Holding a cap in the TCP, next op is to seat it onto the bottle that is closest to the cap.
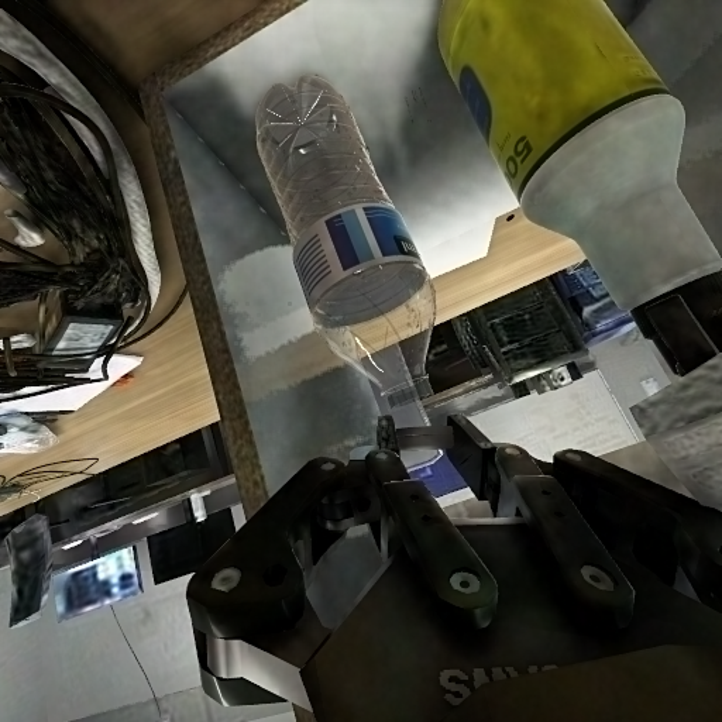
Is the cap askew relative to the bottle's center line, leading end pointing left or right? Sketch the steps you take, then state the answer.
Leading end at [422, 427]
10 mm back along its center line: [424, 450]
If it were straight, that would be at [430, 449]
The difference has a component of 6.6 px left
At about 2.25 px/mm, that's 6.6 / 2.25 = 2.9 mm
Its tail end leans asin(2.9 / 10) = 17° that way, so its leading end points right
=> Right

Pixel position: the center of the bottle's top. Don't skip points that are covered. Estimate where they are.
[410, 401]

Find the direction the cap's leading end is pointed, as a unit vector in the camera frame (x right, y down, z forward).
[-0.05, -0.97, 0.23]

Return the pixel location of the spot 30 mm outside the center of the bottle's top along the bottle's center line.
[434, 460]

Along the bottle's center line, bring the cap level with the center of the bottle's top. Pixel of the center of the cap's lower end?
[410, 398]
